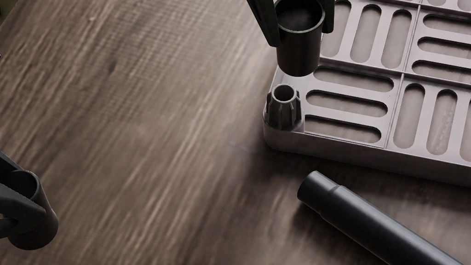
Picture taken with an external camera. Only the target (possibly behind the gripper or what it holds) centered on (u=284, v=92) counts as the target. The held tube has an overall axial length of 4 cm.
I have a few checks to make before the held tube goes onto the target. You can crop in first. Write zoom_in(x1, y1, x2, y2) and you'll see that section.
zoom_in(220, 0, 360, 140)
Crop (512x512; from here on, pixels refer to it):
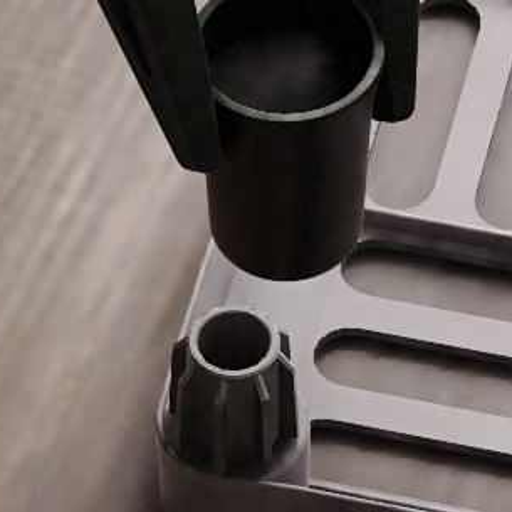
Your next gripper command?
Move the held tube 8 mm to the left and 3 mm further from the camera. Then guide it straight on.
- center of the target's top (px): (234, 340)
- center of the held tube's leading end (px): (286, 226)
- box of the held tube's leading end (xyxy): [210, 167, 362, 286]
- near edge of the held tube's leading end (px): (286, 286)
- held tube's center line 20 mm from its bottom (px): (286, 137)
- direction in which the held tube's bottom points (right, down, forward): [0.04, 0.58, 0.81]
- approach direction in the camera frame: [0.03, 0.60, 0.80]
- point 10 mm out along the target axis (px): (234, 298)
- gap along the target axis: 30 mm
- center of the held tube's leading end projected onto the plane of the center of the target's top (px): (284, 353)
